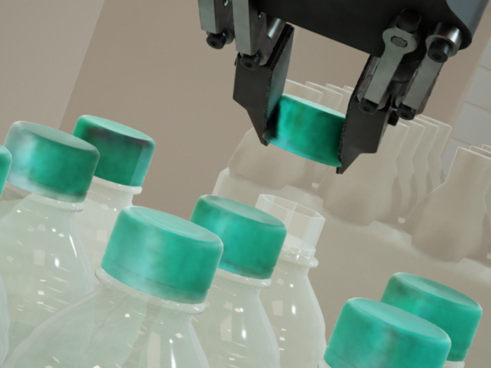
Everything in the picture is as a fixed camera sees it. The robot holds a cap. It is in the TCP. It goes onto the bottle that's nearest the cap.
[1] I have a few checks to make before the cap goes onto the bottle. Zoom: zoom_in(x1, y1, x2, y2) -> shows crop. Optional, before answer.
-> zoom_in(210, 90, 380, 260)
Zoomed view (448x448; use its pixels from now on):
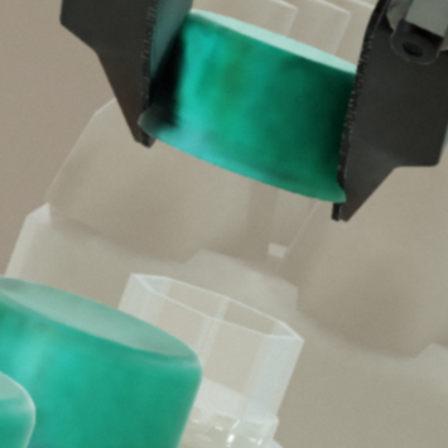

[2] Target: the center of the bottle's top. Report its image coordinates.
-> (217, 306)

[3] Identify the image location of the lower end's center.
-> (241, 164)

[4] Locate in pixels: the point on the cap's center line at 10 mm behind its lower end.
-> (266, 96)

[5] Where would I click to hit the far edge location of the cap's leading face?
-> (245, 154)

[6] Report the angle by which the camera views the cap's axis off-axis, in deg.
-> 84

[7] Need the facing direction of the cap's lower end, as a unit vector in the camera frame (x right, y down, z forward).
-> [-0.34, 0.93, 0.13]

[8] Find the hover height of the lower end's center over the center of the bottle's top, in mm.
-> 19.1

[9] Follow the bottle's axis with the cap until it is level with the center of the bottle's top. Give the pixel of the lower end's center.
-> (192, 292)

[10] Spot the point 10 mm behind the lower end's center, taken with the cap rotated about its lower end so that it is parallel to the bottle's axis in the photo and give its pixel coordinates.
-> (267, 96)

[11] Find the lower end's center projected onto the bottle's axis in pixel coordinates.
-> (266, 176)

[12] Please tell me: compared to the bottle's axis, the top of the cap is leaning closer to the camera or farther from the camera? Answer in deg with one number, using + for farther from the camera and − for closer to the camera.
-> 0

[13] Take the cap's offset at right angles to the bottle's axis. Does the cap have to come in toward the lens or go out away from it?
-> in

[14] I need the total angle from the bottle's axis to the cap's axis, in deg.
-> 0
